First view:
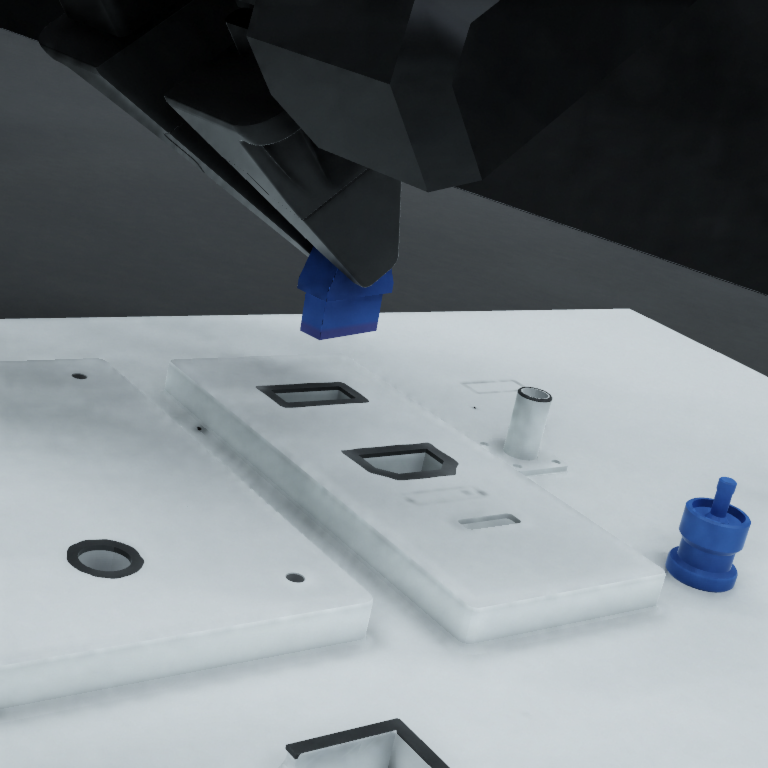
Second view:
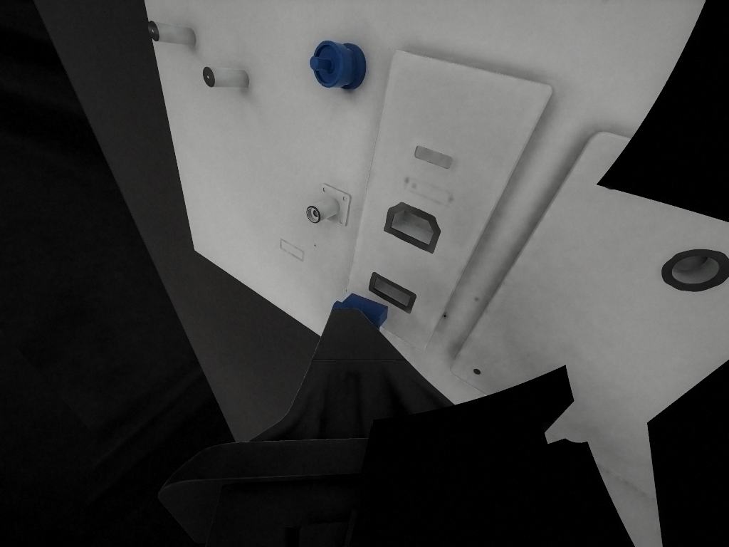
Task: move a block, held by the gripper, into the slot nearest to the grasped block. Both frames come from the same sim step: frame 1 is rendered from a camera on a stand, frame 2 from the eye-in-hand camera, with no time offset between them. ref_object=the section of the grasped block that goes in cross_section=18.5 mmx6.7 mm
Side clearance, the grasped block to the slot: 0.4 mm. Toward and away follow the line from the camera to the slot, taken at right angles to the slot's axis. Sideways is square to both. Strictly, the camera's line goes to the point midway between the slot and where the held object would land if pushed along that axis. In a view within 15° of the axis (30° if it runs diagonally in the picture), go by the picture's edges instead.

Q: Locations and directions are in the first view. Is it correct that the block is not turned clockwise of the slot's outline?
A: Yes
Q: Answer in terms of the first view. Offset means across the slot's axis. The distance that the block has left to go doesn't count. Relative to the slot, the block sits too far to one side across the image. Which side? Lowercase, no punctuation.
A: right
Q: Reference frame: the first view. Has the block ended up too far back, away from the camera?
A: Yes
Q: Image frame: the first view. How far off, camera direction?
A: 1.1 mm too far from the camera.
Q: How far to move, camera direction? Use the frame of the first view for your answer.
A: 1.1 mm toward the camera.
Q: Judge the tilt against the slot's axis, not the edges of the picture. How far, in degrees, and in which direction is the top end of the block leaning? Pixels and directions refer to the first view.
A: 2° to the left
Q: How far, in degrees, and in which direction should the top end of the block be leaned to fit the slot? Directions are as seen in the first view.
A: 2° to the right
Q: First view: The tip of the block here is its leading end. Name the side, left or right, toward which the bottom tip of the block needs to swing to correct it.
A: left
